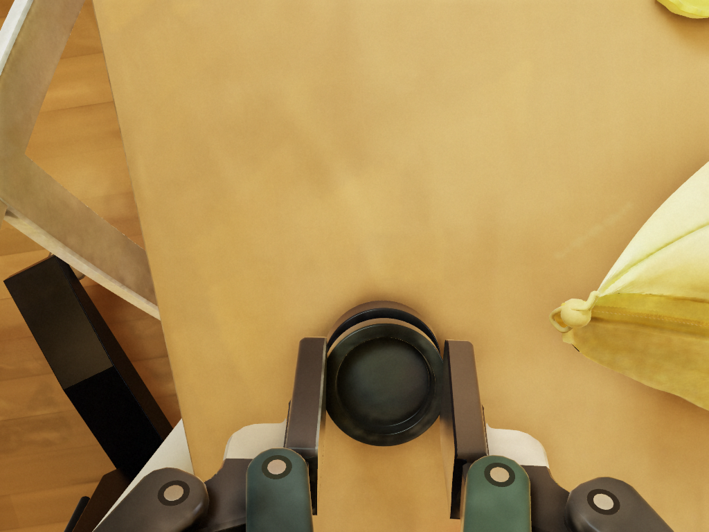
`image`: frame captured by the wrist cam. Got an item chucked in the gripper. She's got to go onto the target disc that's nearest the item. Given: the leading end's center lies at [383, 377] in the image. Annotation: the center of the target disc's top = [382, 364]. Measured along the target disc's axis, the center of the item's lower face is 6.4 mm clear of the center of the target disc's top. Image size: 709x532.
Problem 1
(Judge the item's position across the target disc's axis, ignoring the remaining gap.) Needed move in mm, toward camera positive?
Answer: 1 mm
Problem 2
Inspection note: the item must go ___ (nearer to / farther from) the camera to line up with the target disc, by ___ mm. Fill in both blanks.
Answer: Nearer to, 1 mm
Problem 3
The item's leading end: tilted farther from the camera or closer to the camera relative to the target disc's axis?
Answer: farther
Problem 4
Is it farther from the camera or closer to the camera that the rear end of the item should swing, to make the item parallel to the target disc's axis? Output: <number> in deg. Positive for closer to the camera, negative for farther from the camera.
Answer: -7.9
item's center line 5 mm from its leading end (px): [384, 383]
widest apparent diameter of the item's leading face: 122 px
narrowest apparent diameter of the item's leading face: 118 px
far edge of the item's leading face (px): [392, 435]
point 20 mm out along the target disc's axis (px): [387, 398]
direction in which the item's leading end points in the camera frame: [-0.02, -0.13, 0.99]
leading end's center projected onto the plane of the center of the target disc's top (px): [381, 367]
